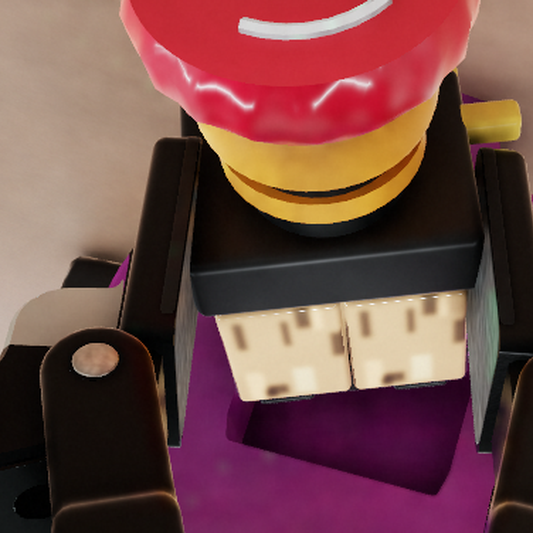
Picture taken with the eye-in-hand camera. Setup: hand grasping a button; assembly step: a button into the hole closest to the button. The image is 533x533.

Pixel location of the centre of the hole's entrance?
(356, 381)

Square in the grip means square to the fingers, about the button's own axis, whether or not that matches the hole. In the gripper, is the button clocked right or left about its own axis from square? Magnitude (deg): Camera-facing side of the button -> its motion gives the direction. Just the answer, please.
Right, 5.9°

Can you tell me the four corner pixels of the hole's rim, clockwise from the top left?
(275, 271), (488, 326), (442, 498), (218, 437)

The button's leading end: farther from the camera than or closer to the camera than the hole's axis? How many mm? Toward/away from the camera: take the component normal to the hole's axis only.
Farther, 6.9 mm

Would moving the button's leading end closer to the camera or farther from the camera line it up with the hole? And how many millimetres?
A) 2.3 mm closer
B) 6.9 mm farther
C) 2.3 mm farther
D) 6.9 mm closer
D

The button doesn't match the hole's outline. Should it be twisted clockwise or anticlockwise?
clockwise

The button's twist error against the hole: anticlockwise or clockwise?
The twist error is anticlockwise.

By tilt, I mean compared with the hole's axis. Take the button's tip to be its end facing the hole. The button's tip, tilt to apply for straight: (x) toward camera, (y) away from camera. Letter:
y

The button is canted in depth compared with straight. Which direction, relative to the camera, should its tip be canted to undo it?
Away from the camera

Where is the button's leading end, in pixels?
(348, 333)

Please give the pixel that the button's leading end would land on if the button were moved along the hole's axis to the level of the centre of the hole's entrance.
(350, 342)

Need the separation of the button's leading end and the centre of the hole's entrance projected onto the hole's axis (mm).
4.1 mm
